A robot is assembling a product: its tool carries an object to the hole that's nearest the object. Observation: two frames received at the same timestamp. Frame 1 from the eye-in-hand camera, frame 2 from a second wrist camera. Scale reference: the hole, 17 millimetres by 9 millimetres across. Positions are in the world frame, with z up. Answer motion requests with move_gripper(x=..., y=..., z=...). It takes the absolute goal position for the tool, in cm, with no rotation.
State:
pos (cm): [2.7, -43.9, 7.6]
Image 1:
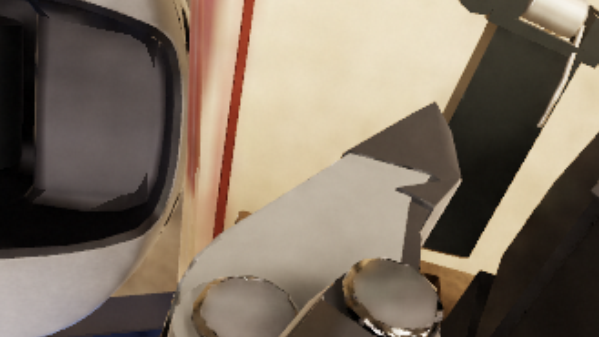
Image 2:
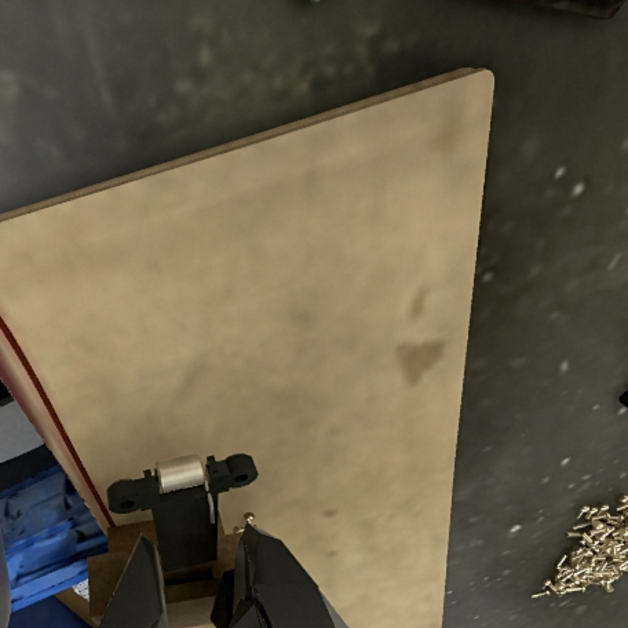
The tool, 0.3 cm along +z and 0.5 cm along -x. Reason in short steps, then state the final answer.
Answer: Now at [2.7, -43.9, 7.6]
Move by [-0.5, 0.0, 0.3]
x: 2.7 - 0.5 = 2.2
y: -43.9 + 0.0 = -43.9
z: 7.6 + 0.3 = 7.9
So: move_gripper(x=2.2, y=-43.9, z=7.9)
